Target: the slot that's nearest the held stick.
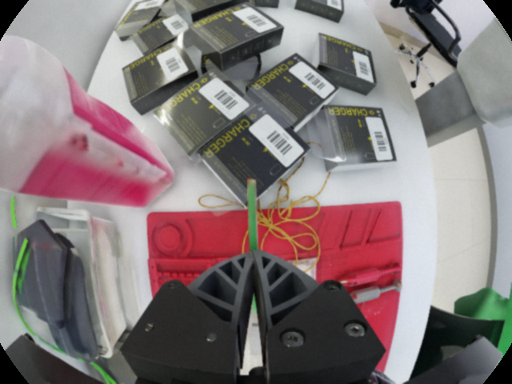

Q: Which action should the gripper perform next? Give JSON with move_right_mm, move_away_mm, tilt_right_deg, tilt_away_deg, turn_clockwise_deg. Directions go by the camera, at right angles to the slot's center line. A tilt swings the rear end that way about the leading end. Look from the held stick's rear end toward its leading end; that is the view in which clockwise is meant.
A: {"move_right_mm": 0.1, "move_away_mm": -8.9, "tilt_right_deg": 0, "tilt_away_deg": 5, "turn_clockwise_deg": -14}
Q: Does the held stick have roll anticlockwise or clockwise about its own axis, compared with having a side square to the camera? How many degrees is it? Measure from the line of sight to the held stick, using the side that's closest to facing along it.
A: Hard to tell from this view: somewhere between 38° clockwise and 3° clockwise. A closer look or another angle would help.
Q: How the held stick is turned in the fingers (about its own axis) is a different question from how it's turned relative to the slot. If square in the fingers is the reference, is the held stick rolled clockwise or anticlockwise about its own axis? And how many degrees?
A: Unclear from this view: probably between 40° clockwise and 5° clockwise. A closer look or another angle would help.
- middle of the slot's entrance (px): (256, 324)
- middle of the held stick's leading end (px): (256, 312)
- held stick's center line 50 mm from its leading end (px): (254, 280)
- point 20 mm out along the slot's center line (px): (256, 313)
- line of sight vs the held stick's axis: 26°
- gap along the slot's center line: 6.8 mm
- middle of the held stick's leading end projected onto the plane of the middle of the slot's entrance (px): (256, 316)
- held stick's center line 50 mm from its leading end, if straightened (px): (254, 275)
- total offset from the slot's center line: 8.9 mm
